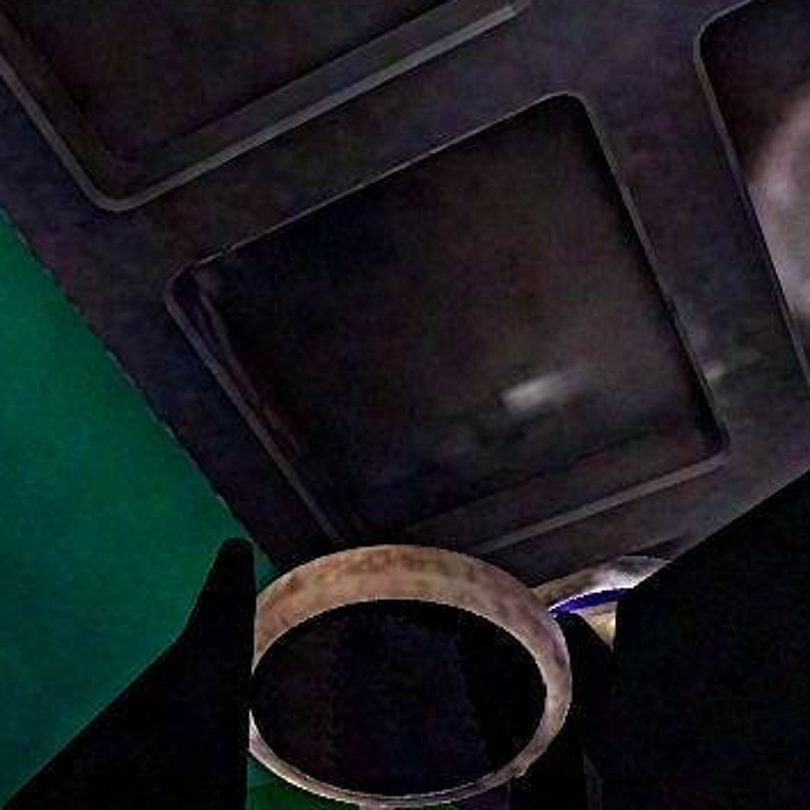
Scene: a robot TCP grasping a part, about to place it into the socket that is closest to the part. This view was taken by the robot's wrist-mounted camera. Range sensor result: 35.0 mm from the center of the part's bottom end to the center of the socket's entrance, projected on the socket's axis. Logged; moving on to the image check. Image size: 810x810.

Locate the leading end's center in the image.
[396, 661]
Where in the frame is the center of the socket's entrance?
[460, 376]
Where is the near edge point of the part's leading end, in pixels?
[385, 536]
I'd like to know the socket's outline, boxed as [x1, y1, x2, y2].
[154, 82, 736, 593]
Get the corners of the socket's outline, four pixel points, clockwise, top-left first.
[154, 286], [580, 82], [736, 458], [371, 593]
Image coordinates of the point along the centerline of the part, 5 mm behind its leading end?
[396, 689]
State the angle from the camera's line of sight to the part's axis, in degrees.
46.9
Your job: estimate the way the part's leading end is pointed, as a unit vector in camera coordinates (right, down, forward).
[0.02, -0.65, 0.76]
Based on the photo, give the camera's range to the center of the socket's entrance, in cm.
18.6 cm
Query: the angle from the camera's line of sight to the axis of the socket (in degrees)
34.7
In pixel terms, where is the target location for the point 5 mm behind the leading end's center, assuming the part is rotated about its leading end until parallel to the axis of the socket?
[396, 689]
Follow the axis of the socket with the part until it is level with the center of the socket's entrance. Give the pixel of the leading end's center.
[391, 494]
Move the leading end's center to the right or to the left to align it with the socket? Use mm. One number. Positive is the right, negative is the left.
+11
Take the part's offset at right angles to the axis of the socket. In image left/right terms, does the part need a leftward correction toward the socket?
No
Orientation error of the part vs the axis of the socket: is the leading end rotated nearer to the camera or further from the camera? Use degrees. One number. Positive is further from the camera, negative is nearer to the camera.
+0.3
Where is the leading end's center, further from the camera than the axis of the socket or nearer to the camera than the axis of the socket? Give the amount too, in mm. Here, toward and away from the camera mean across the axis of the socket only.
21 mm further
